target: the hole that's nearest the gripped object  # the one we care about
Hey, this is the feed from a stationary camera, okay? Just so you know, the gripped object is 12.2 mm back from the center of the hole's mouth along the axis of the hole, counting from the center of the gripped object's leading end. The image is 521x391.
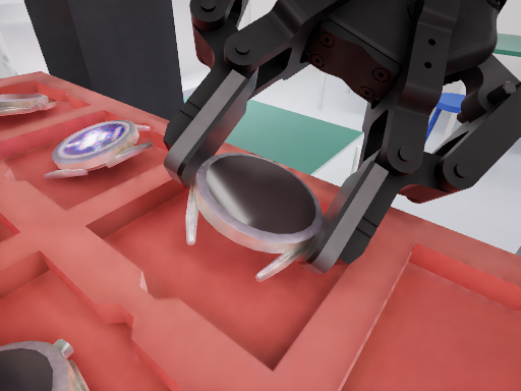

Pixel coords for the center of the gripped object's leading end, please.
(252, 211)
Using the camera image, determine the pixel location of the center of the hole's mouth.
(232, 226)
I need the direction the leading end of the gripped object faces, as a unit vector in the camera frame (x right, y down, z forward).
[-0.36, 0.74, 0.58]
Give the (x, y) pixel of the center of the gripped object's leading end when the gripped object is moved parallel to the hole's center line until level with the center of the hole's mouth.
(252, 236)
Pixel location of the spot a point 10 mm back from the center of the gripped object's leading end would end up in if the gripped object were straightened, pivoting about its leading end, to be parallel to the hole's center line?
(253, 189)
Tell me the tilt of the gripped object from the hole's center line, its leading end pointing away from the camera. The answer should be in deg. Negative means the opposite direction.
3
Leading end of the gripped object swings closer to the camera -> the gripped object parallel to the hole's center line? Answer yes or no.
Yes
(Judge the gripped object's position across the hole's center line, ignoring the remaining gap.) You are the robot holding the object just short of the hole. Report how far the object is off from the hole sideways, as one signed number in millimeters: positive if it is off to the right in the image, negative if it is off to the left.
+8 mm
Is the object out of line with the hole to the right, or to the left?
right
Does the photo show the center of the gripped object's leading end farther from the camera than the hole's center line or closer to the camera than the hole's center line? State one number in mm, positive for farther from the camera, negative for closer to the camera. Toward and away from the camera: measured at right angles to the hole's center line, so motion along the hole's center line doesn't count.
-6
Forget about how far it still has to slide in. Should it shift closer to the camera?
No
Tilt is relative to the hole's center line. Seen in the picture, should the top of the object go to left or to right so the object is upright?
left
